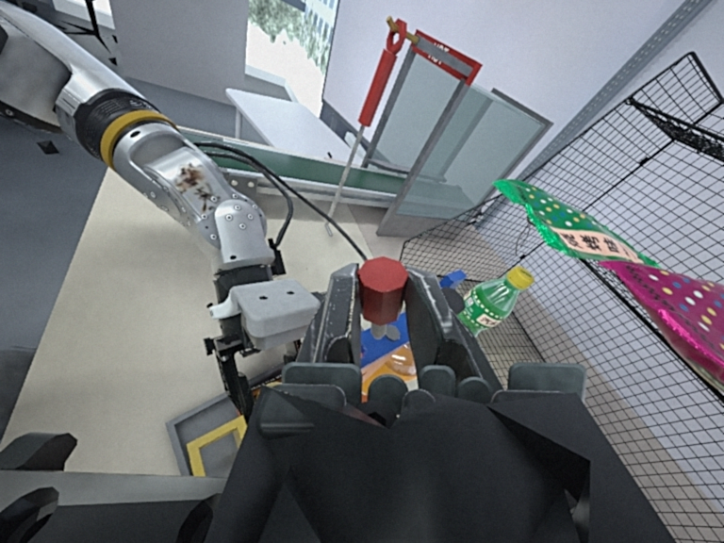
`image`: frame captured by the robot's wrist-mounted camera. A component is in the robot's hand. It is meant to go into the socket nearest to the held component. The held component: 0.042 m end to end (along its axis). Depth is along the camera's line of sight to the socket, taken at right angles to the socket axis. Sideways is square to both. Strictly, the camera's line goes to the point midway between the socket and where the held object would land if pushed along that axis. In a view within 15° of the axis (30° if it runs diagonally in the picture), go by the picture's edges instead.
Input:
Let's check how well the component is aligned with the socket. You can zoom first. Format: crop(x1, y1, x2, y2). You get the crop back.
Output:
crop(320, 270, 450, 400)
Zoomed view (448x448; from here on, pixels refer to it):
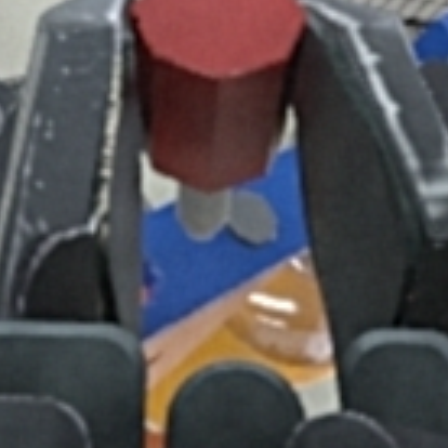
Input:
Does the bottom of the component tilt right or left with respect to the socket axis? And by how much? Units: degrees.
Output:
Right, 18.6°
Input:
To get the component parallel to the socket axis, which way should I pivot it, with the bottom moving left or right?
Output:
Left
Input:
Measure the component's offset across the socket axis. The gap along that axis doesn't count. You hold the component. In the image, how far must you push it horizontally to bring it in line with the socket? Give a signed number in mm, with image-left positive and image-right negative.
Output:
+2.3 mm
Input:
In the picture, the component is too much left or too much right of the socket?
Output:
Too much right
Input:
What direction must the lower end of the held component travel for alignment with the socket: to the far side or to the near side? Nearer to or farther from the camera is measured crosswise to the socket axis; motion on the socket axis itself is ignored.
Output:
Far side
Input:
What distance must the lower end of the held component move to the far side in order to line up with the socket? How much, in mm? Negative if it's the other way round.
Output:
+2.8
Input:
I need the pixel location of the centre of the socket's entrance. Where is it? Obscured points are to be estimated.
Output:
(134, 278)
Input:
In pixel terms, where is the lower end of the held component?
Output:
(200, 227)
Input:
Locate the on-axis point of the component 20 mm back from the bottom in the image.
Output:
(208, 139)
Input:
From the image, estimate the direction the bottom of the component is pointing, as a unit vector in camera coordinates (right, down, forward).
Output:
[0.00, 0.71, 0.70]
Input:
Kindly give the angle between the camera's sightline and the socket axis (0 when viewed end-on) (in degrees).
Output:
33.4°
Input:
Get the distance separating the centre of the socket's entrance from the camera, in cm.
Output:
14.4 cm
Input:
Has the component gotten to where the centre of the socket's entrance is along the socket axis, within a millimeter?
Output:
No
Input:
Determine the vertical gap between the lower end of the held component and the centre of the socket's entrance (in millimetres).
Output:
24.4 mm
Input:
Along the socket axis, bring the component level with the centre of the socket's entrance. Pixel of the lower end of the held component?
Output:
(134, 300)
